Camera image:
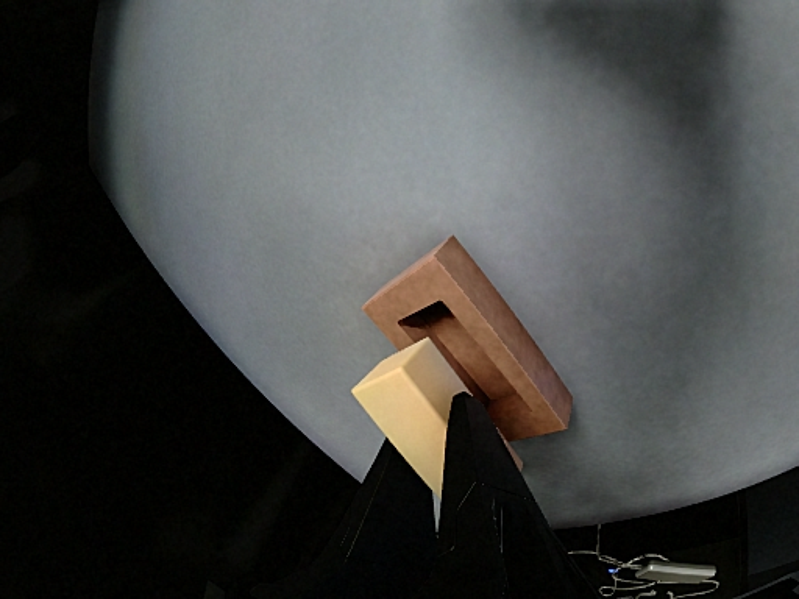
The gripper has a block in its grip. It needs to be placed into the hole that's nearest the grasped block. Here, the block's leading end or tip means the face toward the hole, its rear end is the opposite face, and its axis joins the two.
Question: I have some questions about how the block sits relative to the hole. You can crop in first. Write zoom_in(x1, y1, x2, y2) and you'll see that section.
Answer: zoom_in(350, 180, 600, 430)
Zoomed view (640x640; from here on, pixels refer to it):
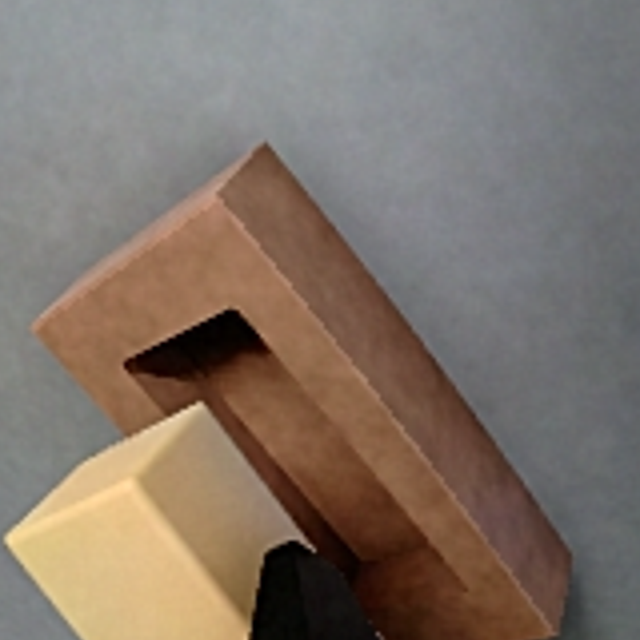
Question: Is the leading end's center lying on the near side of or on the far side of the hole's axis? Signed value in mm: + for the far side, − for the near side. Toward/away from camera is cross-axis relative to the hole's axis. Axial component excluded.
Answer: -4.0
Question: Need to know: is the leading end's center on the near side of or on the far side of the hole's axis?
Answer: Near side
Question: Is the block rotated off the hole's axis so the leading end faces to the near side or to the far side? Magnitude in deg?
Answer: 13.9 degrees to the far side
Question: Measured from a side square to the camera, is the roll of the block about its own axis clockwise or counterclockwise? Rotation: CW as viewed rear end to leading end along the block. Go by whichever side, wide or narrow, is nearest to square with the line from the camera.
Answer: Clockwise
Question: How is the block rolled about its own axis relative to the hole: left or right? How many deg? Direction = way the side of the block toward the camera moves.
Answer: 1.3 degrees left
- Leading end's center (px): (270, 597)
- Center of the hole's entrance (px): (299, 481)
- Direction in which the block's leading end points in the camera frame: [0.43, -0.31, 0.85]
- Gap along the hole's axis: 25.6 mm
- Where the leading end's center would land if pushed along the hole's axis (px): (329, 476)
